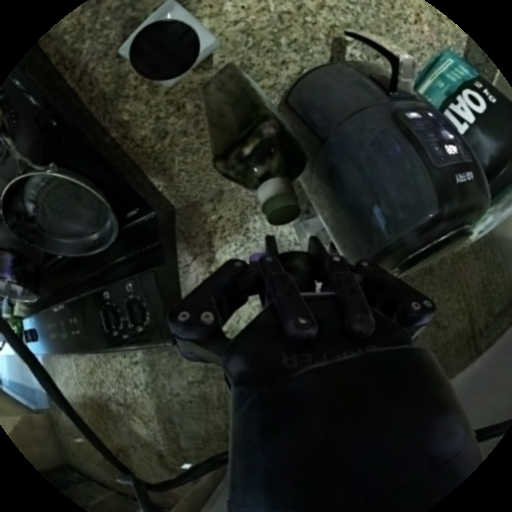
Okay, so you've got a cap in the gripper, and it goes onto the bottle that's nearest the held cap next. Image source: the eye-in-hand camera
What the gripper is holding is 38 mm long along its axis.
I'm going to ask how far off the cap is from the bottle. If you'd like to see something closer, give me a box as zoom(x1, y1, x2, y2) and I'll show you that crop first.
zoom(210, 170, 340, 300)
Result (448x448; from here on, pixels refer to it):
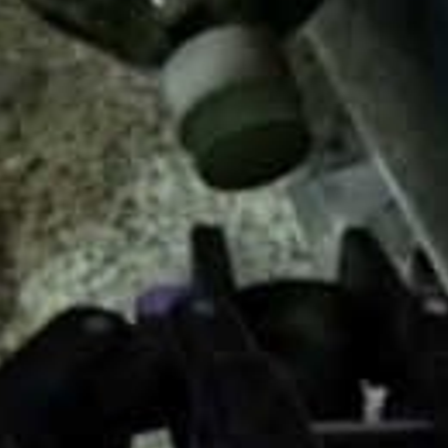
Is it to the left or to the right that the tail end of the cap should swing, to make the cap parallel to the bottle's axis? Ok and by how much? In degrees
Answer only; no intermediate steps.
Right, 13.8°
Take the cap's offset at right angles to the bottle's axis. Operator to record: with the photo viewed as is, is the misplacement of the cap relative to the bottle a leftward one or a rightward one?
Leftward
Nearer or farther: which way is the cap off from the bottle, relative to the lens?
Farther
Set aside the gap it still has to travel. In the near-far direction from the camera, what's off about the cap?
It's too far from the camera.
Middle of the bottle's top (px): (256, 157)
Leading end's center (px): (288, 305)
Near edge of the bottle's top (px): (245, 125)
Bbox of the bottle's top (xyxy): [197, 119, 314, 191]
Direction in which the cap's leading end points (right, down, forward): [0.00, -0.93, 0.37]
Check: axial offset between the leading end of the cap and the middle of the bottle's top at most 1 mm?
No
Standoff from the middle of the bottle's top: 31.5 mm
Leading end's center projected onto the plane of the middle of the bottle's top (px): (247, 185)
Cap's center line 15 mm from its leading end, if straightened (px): (309, 369)
